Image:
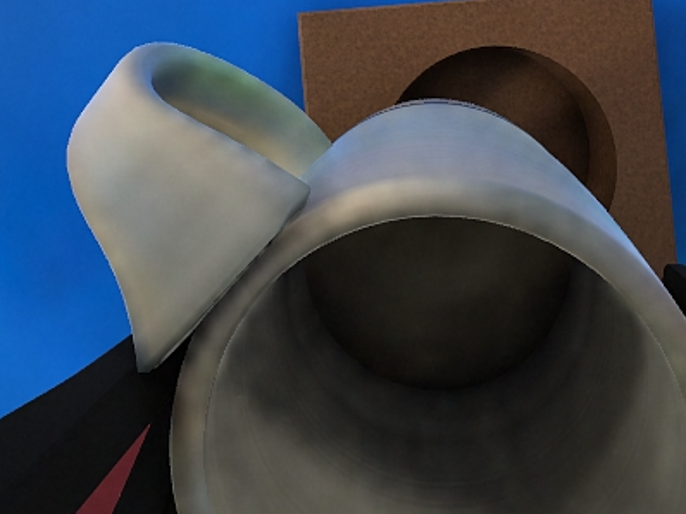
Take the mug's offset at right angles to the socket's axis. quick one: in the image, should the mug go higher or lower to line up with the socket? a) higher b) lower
a
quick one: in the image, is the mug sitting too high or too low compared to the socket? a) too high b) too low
b
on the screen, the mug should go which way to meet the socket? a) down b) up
b
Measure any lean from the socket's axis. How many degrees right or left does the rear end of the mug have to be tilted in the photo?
4.7° right.
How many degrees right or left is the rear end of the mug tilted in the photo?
4.7° left.
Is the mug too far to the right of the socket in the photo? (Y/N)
N
